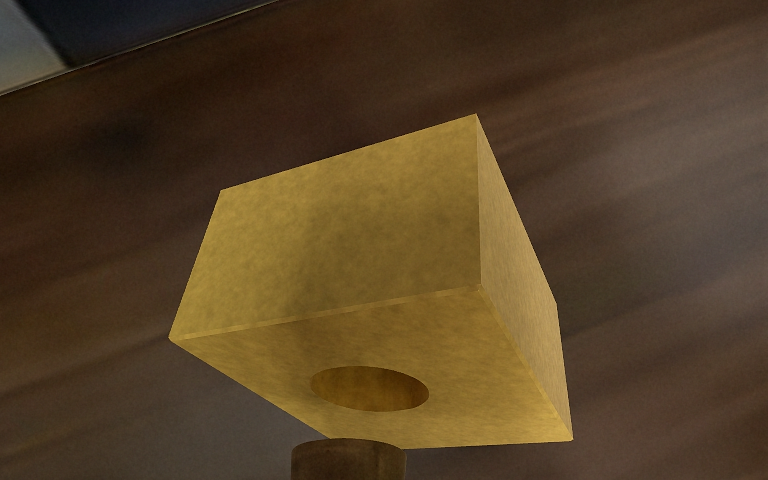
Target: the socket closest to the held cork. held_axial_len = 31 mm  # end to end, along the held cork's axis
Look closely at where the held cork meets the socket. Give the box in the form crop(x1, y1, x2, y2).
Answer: crop(220, 190, 510, 480)
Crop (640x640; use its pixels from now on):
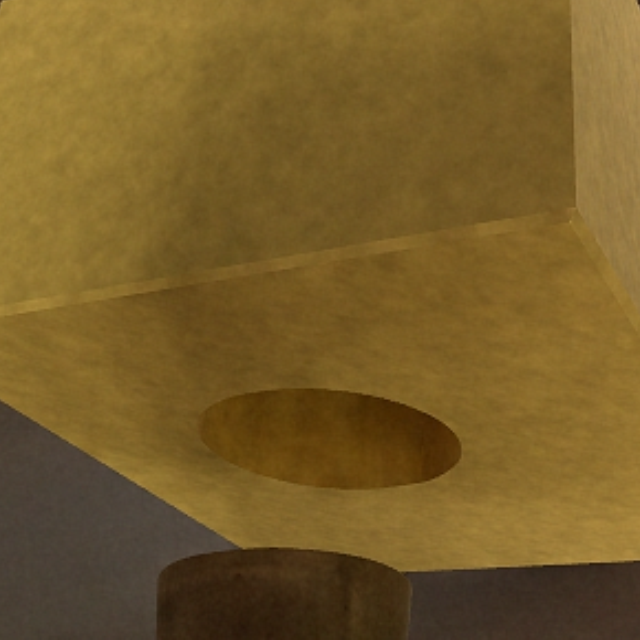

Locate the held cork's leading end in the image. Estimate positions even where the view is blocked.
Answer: x=285, y=582

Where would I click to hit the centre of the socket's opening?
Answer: x=329, y=443

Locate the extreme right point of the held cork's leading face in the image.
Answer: x=412, y=586

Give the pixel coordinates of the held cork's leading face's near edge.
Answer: x=288, y=545

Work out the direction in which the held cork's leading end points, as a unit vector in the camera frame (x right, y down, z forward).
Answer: [0.02, -0.81, 0.59]

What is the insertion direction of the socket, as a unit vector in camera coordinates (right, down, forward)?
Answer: [0.08, -0.80, 0.60]

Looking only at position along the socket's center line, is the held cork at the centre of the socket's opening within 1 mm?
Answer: No

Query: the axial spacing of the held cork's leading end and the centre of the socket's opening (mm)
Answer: 12

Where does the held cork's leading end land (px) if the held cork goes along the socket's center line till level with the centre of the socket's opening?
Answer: x=303, y=437

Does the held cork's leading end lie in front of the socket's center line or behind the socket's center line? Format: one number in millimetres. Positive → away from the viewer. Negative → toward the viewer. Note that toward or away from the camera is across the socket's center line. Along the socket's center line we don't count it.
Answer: -1

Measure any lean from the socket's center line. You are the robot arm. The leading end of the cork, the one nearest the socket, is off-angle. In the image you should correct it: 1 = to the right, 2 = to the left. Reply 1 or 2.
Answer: 1

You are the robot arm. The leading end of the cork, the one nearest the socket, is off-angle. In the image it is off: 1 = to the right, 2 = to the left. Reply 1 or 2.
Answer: 2

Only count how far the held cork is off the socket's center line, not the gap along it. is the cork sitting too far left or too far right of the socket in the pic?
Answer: too far left

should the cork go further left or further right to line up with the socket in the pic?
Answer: further right
